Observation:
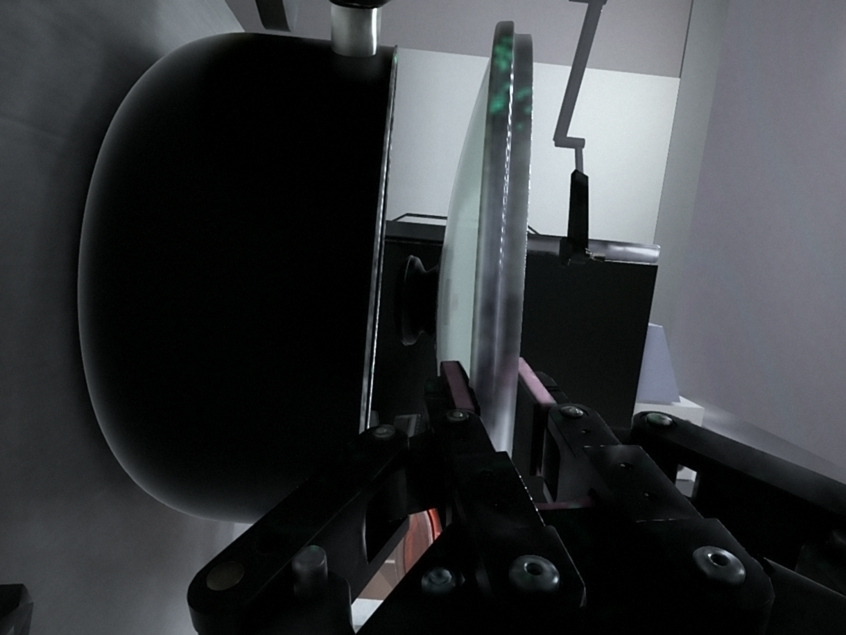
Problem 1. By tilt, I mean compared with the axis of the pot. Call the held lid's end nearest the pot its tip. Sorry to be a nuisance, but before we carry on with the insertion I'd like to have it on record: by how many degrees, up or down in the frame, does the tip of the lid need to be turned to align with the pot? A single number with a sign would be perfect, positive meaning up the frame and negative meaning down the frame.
+2°

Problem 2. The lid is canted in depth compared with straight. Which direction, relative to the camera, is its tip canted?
Away from the camera

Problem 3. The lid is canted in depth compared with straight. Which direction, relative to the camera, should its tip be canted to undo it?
Toward the camera

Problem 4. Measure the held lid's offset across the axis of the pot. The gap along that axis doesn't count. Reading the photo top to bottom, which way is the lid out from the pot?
Toward the bottom

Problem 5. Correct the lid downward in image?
No
